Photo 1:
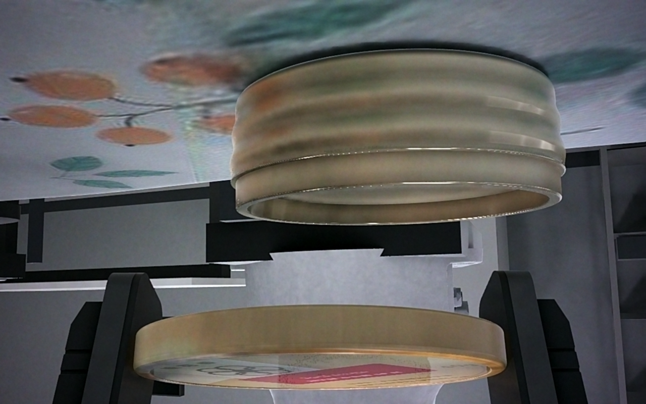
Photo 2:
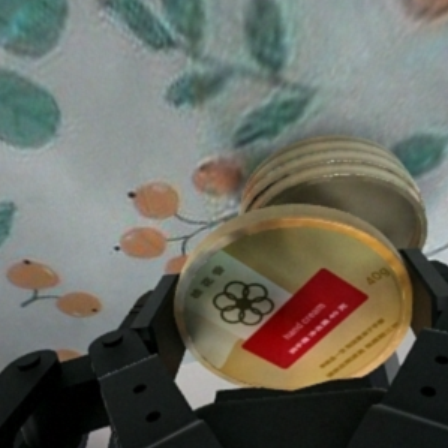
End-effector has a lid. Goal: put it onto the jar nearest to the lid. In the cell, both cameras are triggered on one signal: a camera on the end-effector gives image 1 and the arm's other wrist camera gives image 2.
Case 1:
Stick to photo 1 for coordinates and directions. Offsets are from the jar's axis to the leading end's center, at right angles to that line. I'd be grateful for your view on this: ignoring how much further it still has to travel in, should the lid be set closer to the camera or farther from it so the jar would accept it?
farther
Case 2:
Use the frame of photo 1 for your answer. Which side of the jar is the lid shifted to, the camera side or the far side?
The camera side, 8 mm.
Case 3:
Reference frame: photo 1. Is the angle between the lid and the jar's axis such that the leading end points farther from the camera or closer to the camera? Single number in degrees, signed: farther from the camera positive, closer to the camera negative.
12.8
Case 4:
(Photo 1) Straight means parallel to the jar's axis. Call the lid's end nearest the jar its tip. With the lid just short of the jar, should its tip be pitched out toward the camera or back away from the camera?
Out toward the camera
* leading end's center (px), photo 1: (320, 339)
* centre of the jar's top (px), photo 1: (394, 209)
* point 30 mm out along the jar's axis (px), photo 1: (399, 344)
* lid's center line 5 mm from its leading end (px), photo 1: (320, 364)
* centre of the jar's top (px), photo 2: (333, 247)
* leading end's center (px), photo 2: (293, 303)
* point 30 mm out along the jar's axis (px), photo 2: (347, 314)
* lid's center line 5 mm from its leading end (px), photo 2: (293, 314)
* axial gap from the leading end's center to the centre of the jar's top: 2.8 cm
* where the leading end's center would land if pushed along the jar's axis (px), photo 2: (286, 240)
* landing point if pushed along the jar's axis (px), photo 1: (317, 206)
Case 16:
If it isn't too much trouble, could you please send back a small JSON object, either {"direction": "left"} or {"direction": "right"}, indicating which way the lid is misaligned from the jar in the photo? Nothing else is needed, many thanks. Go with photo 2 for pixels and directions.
{"direction": "left"}
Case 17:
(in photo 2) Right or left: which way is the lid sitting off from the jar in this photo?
left
